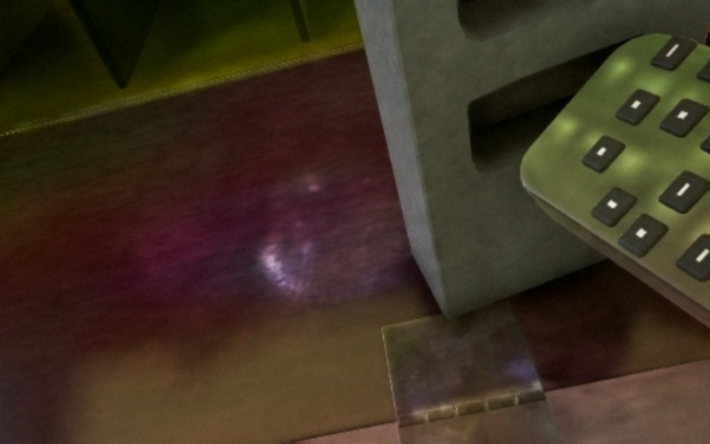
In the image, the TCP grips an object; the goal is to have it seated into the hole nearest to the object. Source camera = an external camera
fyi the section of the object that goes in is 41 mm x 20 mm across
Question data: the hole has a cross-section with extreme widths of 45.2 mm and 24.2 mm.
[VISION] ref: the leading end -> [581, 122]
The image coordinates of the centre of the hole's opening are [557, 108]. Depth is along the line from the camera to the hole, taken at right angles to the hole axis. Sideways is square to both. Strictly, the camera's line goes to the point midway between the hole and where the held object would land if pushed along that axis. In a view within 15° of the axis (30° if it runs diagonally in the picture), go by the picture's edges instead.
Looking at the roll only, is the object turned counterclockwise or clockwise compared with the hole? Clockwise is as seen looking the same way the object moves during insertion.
Counterclockwise
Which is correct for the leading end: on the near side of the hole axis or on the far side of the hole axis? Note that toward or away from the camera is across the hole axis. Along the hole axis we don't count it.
Near side
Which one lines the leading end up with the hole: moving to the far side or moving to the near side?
Far side
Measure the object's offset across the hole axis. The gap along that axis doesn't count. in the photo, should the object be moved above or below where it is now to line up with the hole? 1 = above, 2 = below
2
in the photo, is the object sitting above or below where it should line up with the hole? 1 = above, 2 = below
1
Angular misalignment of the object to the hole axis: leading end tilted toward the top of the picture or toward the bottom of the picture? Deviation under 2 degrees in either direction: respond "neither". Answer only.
Down
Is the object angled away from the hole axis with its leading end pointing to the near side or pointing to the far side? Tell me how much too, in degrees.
5 degrees to the near side
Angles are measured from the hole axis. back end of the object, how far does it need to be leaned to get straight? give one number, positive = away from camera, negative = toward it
-5°
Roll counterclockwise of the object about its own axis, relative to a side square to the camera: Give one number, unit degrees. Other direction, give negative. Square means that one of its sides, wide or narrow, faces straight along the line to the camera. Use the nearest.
-18
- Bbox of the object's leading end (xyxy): [517, 39, 640, 190]
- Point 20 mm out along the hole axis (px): [608, 154]
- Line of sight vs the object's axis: 55 degrees
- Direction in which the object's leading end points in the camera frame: [-0.46, -0.51, 0.73]
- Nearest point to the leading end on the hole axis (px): [581, 130]
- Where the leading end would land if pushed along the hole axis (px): [557, 100]
